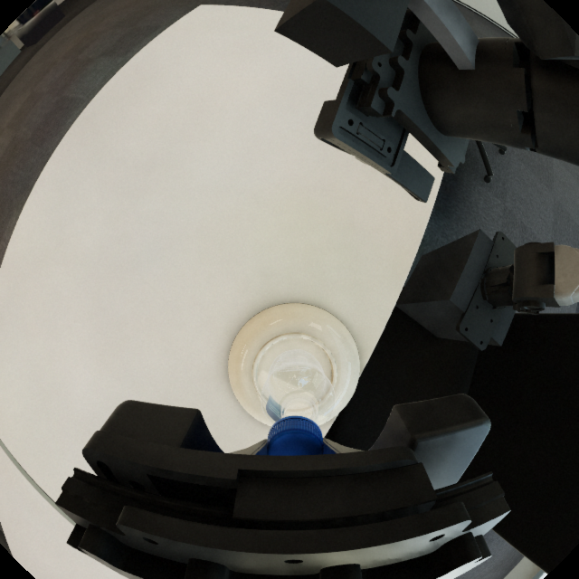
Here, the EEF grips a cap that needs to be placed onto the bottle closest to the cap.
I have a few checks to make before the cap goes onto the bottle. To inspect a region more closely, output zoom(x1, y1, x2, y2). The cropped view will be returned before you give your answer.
zoom(240, 350, 360, 470)
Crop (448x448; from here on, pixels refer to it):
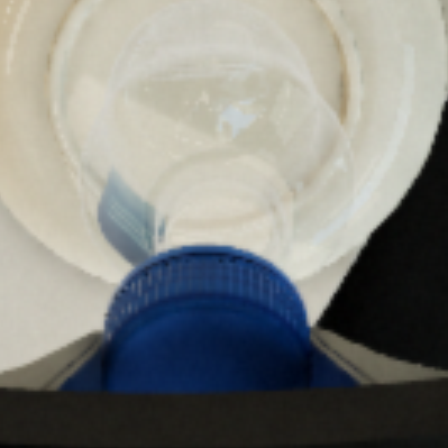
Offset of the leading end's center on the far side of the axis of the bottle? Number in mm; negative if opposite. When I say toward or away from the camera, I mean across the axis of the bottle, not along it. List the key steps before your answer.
Leading end at x=206, y=327, bottle at x=223, y=251
Gap along the axis ≈ 34.7 mm
Pushed straight on, it lands at x=203, y=247
Its miss has a component of 5.1 px closer to the camera
Scale that way ≈ 4.65 px/mm
Offset = 5.1 / 4.65 = 1.1 mm
So: -1.1
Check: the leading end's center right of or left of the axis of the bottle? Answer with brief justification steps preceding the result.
Leading end at x=206, y=327, bottle at x=223, y=251
Gap along the axis ≈ 34.7 mm
Pushed straight on, it lands at x=203, y=247
Its miss has a component of 20.0 px left
Scale that way ≈ 5.24 px/mm
Offset = 20.0 / 5.24 = 3.8 mm
So: left
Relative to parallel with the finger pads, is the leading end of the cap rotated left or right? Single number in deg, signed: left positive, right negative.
-1
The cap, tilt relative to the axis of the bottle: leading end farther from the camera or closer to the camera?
closer
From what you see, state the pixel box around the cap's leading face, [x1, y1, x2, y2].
[105, 242, 307, 403]
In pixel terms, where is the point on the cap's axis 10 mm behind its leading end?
x=205, y=362
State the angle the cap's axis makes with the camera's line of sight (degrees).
33
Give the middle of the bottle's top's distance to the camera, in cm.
19.6 cm
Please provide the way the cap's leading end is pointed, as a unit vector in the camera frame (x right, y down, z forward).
[0.03, -0.02, 1.00]
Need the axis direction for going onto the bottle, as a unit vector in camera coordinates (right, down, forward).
[0.00, 0.09, 1.00]
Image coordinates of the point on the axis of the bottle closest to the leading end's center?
x=230, y=331
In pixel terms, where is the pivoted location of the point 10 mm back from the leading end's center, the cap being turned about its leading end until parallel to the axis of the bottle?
x=207, y=356
